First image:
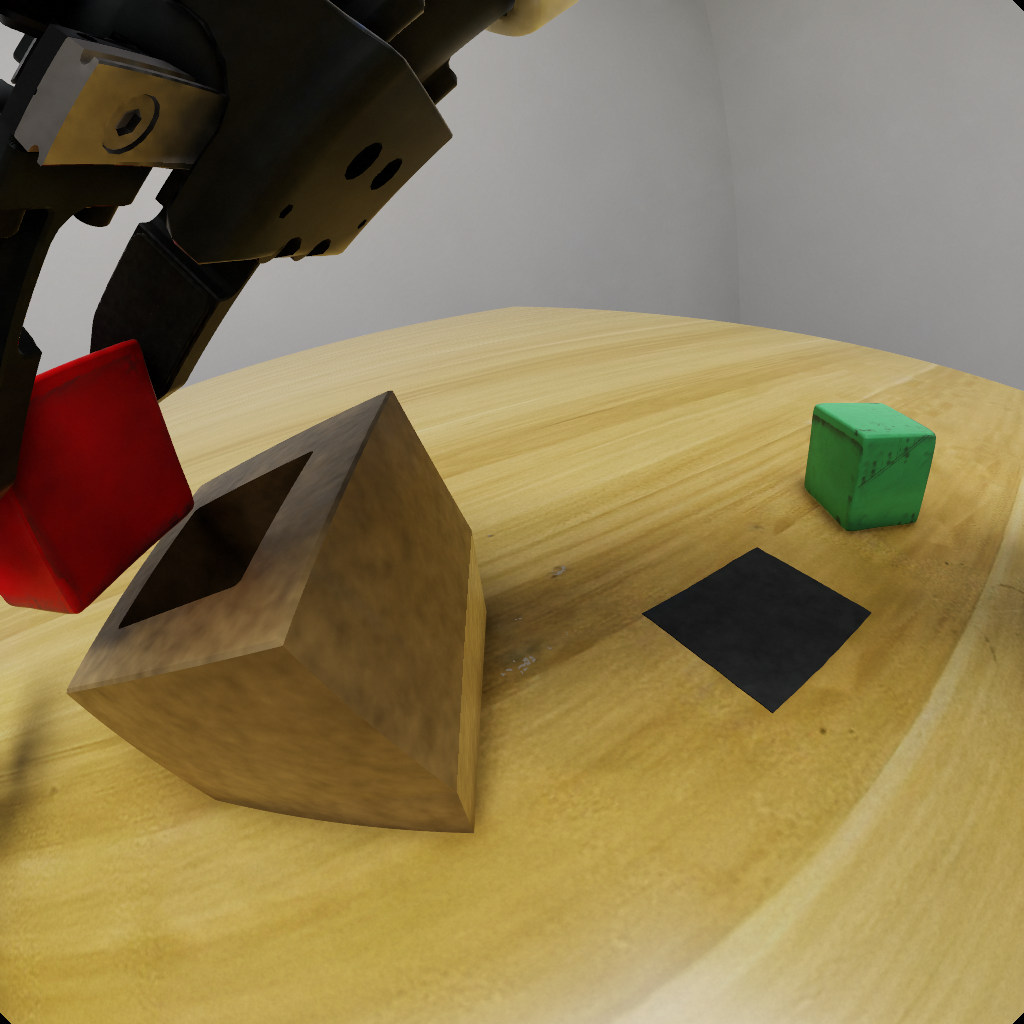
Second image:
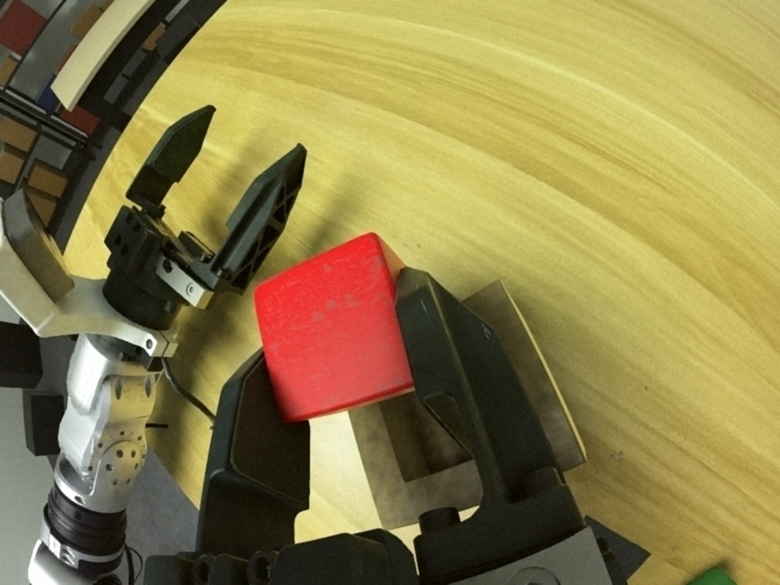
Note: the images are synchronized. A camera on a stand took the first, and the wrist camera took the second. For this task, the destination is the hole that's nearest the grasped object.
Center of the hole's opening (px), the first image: (211, 537)
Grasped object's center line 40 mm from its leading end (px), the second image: (324, 328)
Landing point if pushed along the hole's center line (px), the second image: (393, 348)
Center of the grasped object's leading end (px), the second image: (377, 342)
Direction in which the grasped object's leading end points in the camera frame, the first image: [0.16, 0.87, 0.47]
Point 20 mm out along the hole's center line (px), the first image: (152, 461)

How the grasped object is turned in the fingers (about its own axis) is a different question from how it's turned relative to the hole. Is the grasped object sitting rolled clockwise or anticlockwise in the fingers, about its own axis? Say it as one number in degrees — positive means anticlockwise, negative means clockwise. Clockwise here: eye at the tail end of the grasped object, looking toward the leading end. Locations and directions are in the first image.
-5

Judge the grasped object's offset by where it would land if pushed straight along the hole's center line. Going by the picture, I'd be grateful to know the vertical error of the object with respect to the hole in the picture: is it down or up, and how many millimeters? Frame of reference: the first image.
Down, 22.6 mm
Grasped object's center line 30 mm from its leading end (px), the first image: (41, 434)
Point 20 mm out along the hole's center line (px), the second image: (409, 406)
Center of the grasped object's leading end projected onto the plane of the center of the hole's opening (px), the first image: (127, 593)

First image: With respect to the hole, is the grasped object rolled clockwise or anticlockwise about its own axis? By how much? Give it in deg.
Clockwise, 6°

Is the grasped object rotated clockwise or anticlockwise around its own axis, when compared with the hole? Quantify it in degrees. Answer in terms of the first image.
Clockwise, 6°

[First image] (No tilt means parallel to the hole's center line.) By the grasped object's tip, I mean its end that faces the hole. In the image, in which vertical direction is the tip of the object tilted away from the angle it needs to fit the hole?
Down
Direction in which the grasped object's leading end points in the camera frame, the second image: [0.30, 0.21, 0.93]

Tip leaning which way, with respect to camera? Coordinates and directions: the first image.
Away from the camera.

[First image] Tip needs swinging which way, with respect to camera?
Toward the camera.
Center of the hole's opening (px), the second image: (436, 409)
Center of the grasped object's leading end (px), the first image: (96, 558)

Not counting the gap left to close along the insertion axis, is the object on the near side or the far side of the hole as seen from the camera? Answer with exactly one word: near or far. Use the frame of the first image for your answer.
far

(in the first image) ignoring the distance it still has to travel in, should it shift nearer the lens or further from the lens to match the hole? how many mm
nearer the lens, 18.4 mm
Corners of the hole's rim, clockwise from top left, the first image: (196, 509), (314, 449), (238, 584), (116, 630)

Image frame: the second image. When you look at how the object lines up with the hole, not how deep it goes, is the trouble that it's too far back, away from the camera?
Yes
